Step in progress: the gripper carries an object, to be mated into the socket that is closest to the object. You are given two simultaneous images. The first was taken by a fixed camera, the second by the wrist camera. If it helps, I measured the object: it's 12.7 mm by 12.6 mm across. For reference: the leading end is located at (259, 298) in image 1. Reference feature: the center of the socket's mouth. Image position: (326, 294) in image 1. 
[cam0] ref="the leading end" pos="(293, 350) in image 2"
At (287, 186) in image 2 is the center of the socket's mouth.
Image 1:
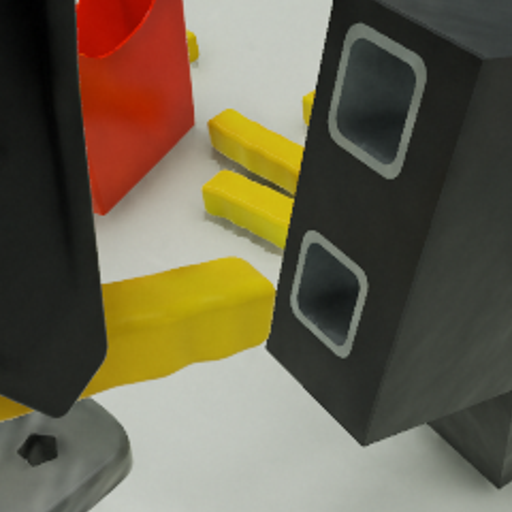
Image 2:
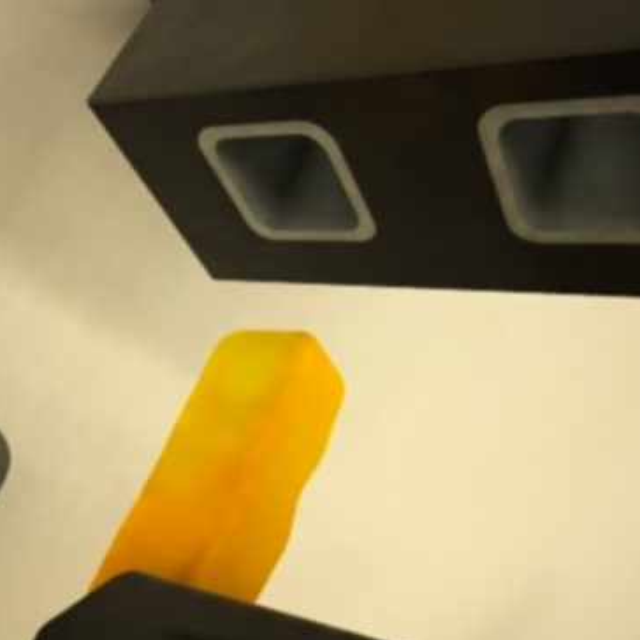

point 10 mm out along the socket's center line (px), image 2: (254, 248)
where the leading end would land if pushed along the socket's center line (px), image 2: (355, 217)
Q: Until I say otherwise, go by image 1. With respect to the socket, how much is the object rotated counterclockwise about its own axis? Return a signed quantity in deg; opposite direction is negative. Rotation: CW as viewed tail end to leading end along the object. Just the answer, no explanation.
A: 3
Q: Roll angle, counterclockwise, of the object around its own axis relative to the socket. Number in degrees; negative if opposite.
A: 3
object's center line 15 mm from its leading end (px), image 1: (180, 318)
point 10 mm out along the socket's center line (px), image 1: (283, 305)
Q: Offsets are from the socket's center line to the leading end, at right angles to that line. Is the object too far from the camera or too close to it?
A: Too close to the camera, by 8.9 mm.
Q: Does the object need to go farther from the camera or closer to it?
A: Farther from the camera, by 8.9 mm.
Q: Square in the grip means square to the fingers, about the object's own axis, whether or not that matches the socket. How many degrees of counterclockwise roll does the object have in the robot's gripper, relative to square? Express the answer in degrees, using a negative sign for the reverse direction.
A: -9
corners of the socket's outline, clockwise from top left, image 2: (206, 139), (317, 132), (365, 231), (262, 230)
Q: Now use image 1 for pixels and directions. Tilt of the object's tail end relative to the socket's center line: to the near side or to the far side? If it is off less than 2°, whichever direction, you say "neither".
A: neither
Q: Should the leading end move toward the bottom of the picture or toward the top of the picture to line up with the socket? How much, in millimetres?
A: 2.1 mm down
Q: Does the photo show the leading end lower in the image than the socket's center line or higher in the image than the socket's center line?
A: higher
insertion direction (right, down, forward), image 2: [0.37, -0.84, 0.40]
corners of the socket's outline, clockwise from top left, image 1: (310, 235), (362, 280), (343, 351), (294, 306)
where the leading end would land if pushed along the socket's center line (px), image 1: (353, 274)
